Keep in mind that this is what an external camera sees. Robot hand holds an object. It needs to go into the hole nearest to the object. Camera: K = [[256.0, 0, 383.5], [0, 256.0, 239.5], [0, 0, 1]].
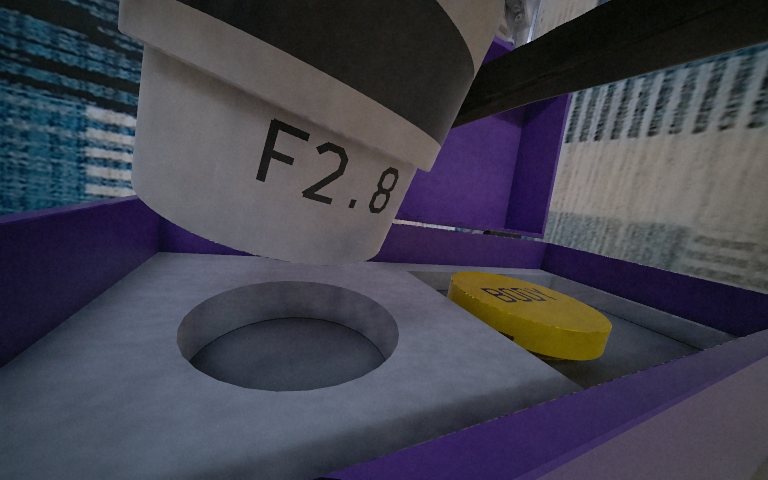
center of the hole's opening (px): [302, 316]
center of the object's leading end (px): [281, 206]
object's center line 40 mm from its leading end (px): [342, 5]
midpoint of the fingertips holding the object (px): [310, 67]
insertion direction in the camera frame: [-0.17, 0.97, 0.16]
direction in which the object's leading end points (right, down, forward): [-0.40, 0.86, 0.31]
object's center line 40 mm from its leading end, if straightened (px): [301, 10]
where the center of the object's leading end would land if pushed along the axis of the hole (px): [268, 335]
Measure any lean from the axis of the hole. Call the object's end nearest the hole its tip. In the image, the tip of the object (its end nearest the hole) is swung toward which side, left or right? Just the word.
left
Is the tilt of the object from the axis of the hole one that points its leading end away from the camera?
yes
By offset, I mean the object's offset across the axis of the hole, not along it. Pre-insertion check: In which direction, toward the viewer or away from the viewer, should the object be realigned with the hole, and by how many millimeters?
Away from the viewer, 9.7 mm
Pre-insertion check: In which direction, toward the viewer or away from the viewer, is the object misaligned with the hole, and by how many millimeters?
Toward the viewer, 9.7 mm
